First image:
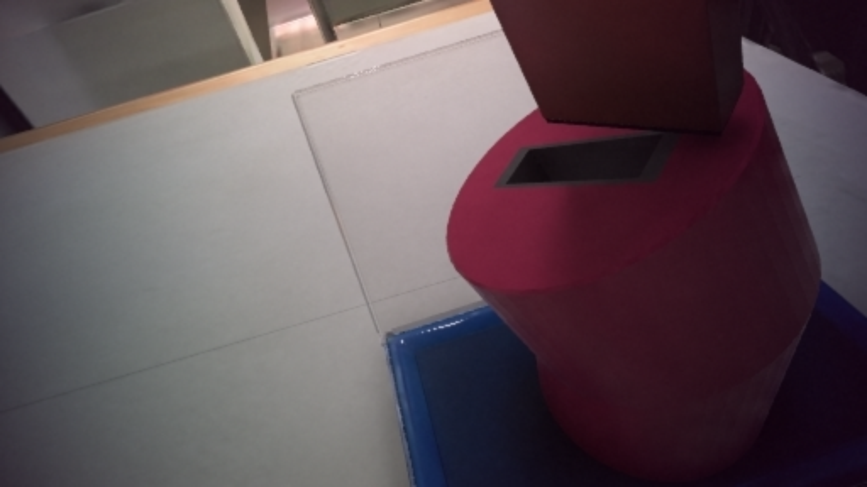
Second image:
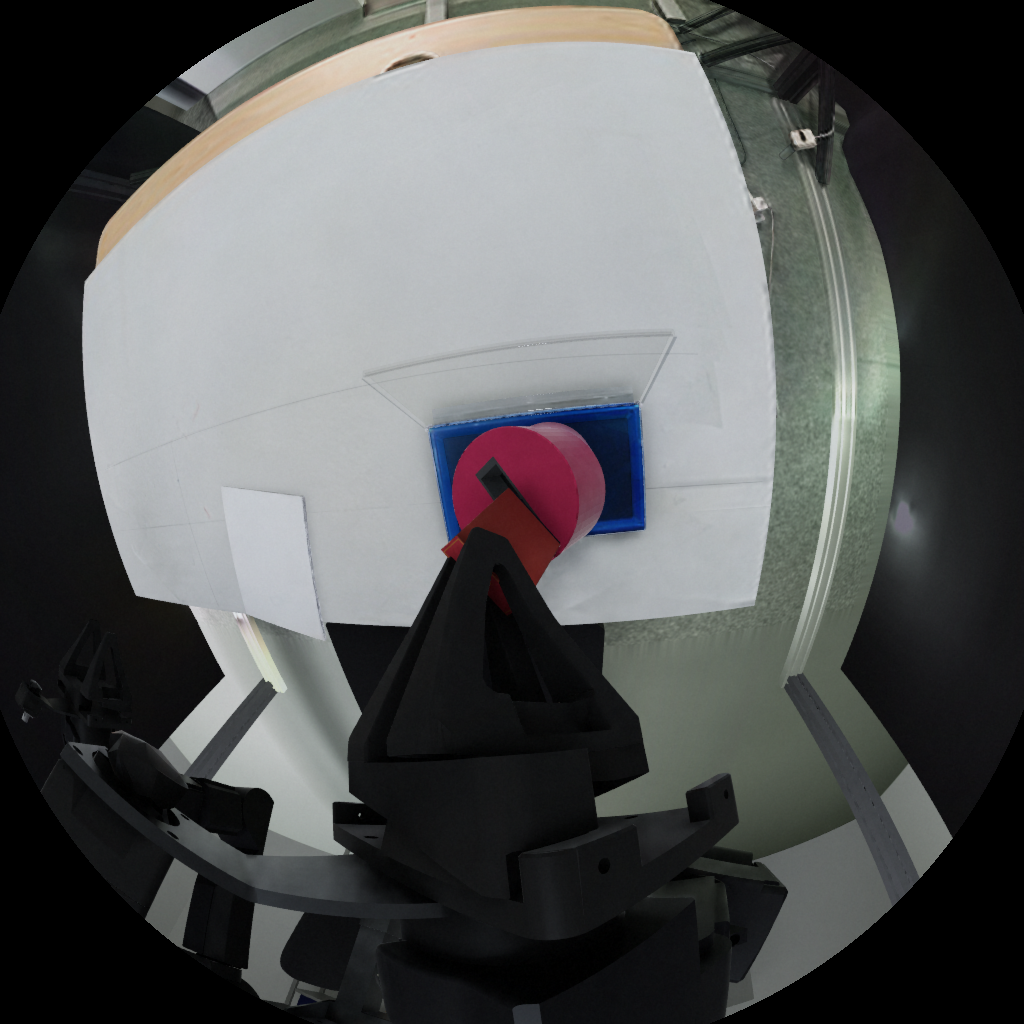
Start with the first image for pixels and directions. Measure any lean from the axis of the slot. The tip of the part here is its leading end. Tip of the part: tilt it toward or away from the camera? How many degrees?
Toward, 13°
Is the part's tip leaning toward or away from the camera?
It's leaning away from the camera.
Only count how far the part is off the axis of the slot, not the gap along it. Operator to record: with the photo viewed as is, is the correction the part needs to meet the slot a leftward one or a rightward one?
Leftward
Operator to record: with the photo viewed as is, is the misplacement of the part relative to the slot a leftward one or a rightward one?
Rightward
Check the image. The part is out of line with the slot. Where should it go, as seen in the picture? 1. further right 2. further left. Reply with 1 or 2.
2
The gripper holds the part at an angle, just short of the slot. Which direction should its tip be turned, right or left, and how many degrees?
Right, 7 degrees
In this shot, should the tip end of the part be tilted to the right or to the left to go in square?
It should be tilted to the right.
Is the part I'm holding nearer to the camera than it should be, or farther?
It's nearer than it should be.
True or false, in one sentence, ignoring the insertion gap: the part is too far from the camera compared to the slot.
False, it is not too far from the camera.
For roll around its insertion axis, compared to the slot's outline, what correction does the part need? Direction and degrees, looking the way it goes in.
Counterclockwise 2°
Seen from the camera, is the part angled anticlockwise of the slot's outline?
No
